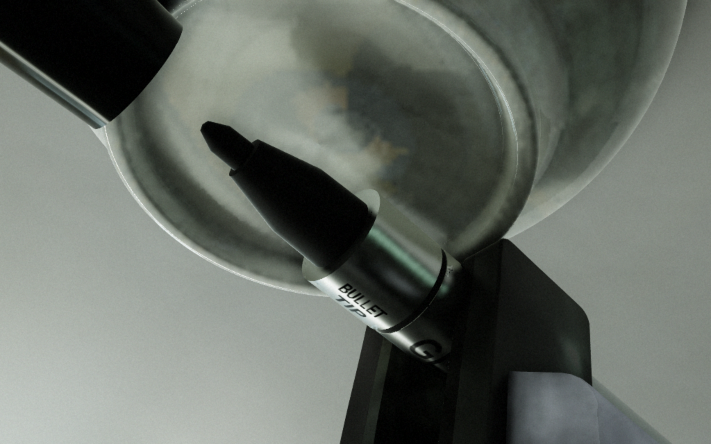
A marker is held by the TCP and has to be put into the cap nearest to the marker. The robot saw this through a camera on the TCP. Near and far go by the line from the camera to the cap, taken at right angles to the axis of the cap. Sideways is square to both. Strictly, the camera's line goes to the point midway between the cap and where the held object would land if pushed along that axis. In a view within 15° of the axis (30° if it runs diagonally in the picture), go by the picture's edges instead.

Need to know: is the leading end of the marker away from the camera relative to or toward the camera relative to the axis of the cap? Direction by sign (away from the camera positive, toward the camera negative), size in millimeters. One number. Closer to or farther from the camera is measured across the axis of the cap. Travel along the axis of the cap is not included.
4.0

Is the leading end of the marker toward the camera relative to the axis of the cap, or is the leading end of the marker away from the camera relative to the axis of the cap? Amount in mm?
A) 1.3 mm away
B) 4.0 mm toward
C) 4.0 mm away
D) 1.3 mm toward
C

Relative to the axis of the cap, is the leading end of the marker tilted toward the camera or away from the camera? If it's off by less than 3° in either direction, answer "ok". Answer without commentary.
Away

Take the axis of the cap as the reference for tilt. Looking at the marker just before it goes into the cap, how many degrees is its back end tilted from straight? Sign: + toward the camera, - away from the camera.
+7°
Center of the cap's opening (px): (136, 75)
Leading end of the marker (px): (202, 124)
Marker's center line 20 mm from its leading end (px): (319, 217)
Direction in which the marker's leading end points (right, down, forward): [-0.71, -0.58, -0.39]
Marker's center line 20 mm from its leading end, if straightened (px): (312, 215)
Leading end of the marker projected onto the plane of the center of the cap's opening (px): (134, 68)
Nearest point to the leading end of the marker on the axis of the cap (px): (207, 133)
